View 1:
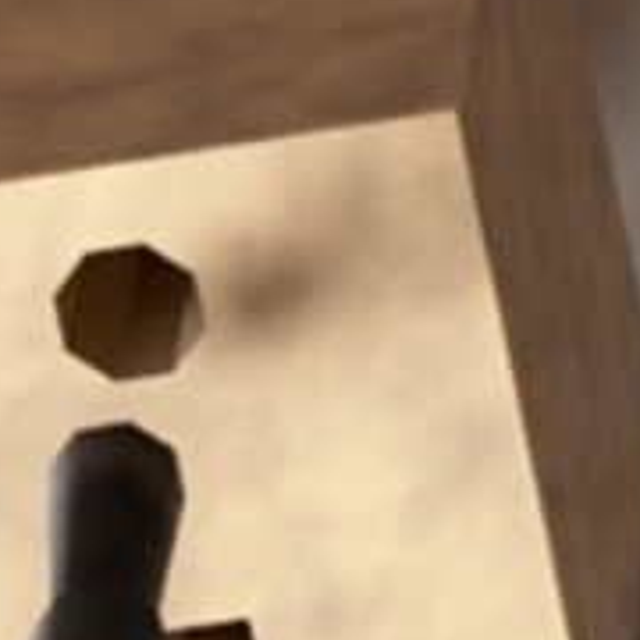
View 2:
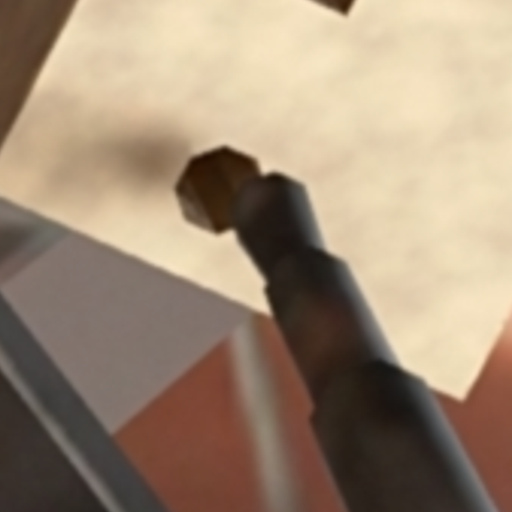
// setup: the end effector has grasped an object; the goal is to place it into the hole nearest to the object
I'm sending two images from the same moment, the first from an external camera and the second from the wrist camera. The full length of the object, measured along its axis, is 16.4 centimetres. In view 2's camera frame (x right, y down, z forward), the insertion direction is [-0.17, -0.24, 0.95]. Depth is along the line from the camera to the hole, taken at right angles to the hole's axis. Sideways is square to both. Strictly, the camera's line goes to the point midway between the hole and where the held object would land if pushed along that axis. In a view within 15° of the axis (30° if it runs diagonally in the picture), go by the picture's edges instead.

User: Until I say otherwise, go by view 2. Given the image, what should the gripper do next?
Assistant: Move the object 3 mm left and 2 mm away from the camera. Then slide it straight in.
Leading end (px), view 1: (117, 474)
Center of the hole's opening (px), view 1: (129, 312)
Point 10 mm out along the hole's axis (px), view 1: (114, 396)
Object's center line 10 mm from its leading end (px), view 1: (108, 561)
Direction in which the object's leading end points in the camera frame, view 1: [0.08, -0.42, 0.90]
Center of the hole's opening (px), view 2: (221, 190)
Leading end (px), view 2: (268, 208)
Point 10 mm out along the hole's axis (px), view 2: (242, 230)
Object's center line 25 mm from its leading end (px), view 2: (320, 313)
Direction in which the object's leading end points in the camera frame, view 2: [-0.15, -0.23, 0.96]
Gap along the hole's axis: 13 mm
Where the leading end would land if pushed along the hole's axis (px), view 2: (241, 159)
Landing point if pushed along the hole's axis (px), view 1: (136, 369)
